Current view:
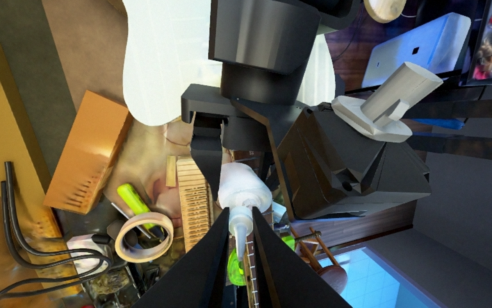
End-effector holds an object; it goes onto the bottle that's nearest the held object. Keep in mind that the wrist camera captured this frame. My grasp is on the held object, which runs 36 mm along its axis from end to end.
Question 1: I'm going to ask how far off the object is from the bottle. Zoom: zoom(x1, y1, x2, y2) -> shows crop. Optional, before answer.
zoom(180, 190, 280, 290)
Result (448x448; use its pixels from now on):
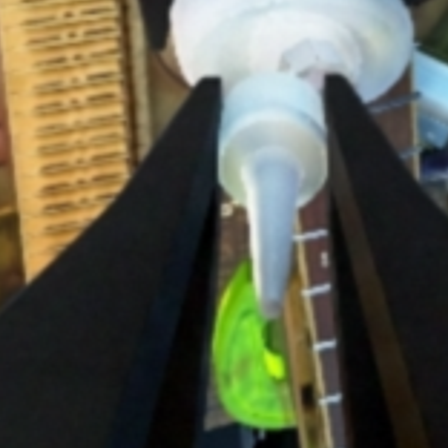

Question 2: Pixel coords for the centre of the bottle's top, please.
(322,94)

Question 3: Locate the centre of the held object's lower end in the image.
(273,121)

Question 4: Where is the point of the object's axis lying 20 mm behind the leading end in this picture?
(272,209)

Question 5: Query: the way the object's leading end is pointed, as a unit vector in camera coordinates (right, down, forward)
[-0.02, -0.17, 0.99]

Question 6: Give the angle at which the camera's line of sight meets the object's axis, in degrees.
31.2

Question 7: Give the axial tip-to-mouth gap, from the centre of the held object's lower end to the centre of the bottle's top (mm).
5

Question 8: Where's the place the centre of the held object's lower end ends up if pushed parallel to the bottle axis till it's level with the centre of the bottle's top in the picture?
(267,103)

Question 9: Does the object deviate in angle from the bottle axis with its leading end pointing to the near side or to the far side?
far side

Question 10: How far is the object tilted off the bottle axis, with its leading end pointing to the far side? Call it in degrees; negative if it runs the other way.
7.0

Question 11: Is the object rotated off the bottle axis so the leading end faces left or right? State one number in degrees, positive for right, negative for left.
10.1
